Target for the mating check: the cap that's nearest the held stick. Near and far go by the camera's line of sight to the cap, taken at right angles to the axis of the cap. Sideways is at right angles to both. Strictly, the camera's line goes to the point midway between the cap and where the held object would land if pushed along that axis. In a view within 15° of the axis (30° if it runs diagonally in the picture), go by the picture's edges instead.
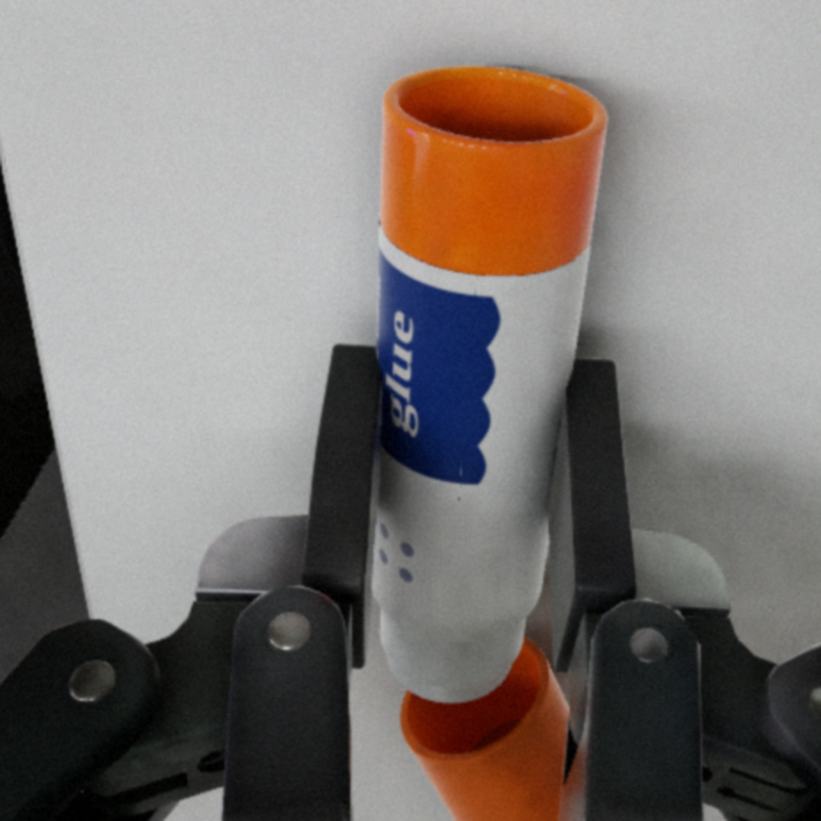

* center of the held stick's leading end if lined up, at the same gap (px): (450, 650)
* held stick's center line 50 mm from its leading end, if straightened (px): (324, 417)
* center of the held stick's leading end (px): (450, 650)
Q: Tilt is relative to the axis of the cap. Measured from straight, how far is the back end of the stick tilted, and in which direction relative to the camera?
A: 12°, toward the camera
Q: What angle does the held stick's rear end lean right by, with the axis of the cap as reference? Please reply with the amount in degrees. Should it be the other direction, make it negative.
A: 22
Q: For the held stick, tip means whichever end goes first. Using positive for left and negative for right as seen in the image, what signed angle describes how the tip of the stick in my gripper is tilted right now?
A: 22°
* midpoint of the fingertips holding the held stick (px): (471, 399)
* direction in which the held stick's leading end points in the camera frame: [-0.10, 0.84, 0.53]
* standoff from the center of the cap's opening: 10.7 mm
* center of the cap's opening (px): (473, 692)
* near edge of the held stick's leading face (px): (471, 700)
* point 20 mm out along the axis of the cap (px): (430, 611)
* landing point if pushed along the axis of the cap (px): (473, 692)
